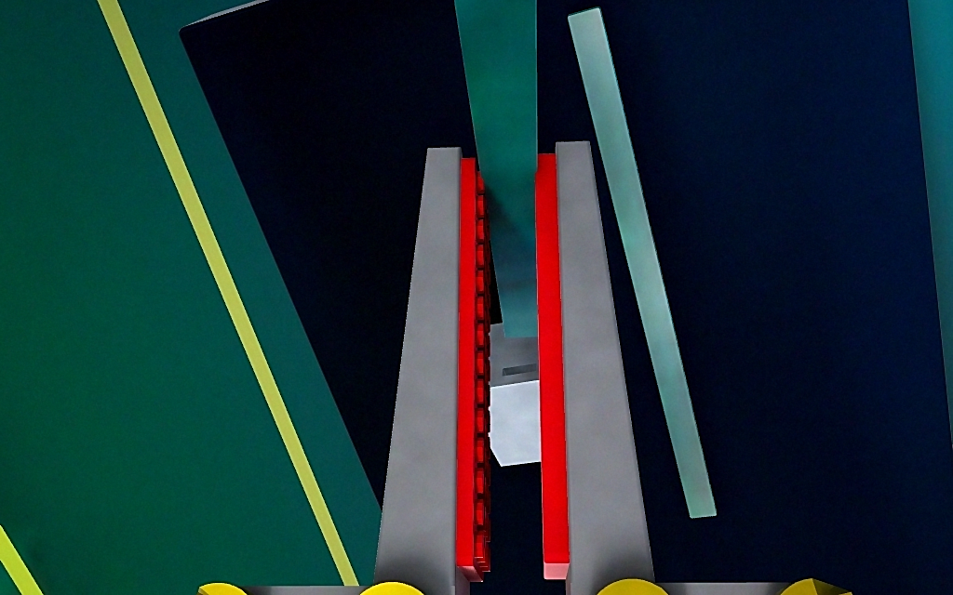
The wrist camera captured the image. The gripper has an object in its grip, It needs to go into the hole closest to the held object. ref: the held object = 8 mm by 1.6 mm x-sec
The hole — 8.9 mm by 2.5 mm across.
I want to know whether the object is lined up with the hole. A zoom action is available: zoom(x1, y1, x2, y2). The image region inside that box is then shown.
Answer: zoom(450, 200, 640, 390)
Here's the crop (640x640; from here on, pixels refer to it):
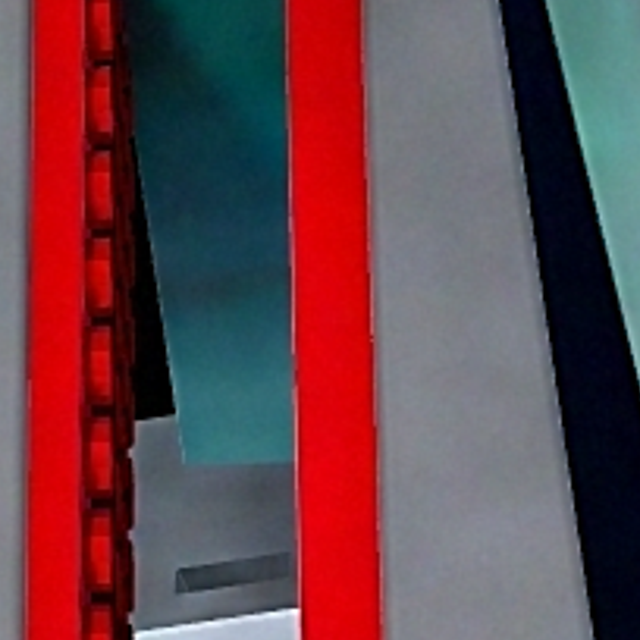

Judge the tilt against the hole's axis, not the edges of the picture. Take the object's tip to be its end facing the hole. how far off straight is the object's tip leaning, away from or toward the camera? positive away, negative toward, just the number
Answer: +33°

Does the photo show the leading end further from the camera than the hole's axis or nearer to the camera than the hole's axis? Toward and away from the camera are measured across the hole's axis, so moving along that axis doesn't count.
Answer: nearer

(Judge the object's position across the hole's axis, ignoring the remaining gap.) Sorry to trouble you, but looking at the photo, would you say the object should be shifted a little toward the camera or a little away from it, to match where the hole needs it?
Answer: away

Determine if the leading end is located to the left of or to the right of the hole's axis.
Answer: right

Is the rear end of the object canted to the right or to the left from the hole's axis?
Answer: right

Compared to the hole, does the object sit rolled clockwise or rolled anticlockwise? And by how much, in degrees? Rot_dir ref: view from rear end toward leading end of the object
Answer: 0°

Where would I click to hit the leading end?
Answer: [239, 453]

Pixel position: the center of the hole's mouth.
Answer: [232, 573]

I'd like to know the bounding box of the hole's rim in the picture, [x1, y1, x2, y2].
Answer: [173, 551, 290, 595]

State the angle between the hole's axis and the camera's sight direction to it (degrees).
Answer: 44

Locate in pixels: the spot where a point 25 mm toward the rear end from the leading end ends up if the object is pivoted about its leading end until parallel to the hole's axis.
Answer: [126, 203]

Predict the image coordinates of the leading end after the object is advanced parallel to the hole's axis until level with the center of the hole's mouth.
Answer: [291, 565]
